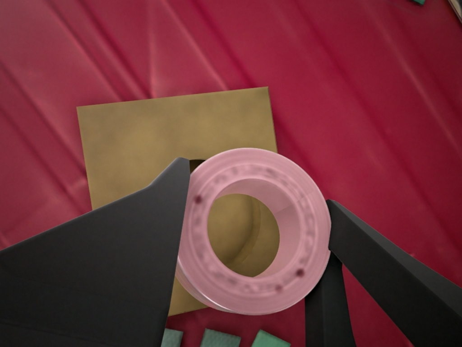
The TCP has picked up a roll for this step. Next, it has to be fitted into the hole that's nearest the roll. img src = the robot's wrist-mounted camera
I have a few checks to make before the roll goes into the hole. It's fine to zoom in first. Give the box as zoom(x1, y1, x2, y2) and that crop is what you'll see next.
zoom(120, 87, 380, 347)
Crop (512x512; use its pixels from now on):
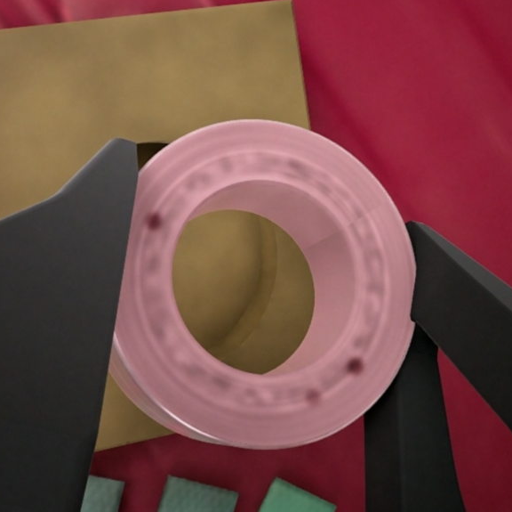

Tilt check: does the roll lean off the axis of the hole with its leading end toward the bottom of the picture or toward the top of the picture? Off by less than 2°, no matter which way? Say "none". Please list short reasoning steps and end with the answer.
Leading end at (233, 292)
10 mm back along its center line: (252, 283)
If it were straight, that would be at (254, 302)
The difference has a component of 18.8 px toward the top of the picture
At about 7.61 px/mm, that's 18.8 / 7.61 = 2.5 mm
Its back end leans asin(2.5 / 10) = 14° that way, so its leading end points toward the bottom of the picture
So: Down

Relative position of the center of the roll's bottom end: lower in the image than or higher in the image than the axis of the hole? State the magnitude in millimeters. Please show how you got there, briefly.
Leading end at (233, 292), hole at (164, 259)
Gap along the axis ≈ 33.5 mm
Pushed straight in, it lands at (182, 269)
Its miss has a component of 9.7 px toward the bottom of the picture
Scale that way ≈ 5.62 px/mm
Offset = 9.7 / 5.62 = 1.7 mm
So: Lower, 1.7 mm
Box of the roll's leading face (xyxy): [88, 152, 368, 443]
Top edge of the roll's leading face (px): (224, 152)
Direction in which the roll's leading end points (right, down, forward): [-0.24, 0.25, 0.94]
